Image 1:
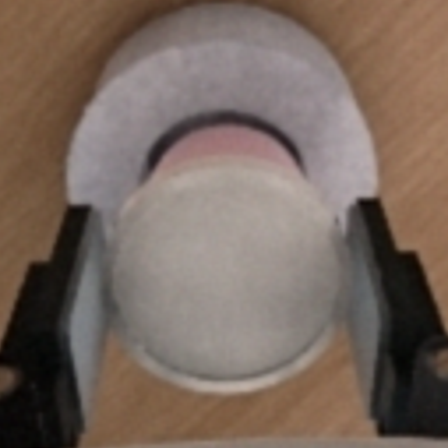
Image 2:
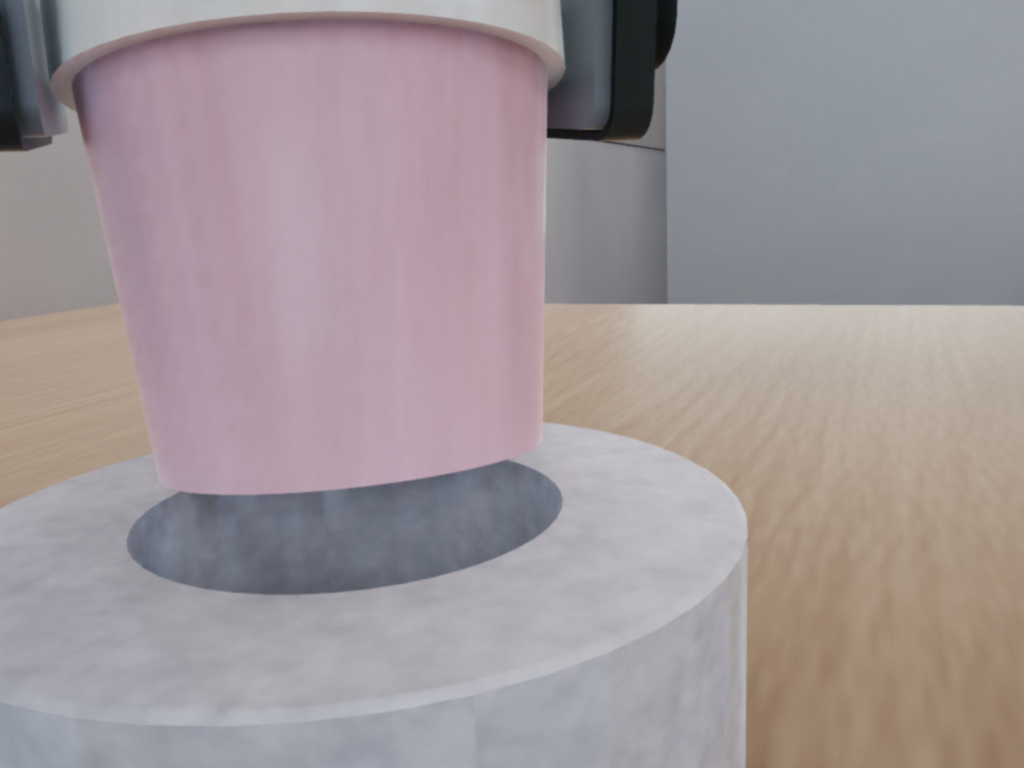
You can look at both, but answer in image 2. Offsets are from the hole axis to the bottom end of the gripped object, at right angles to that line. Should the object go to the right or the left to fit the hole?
It should go to the left.
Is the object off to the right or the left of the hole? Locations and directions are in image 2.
It's off to the right.
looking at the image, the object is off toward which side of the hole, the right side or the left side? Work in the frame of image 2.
the right side
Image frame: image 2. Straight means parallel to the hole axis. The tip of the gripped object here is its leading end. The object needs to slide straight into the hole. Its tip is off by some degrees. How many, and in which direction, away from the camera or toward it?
7 degrees, toward the camera.
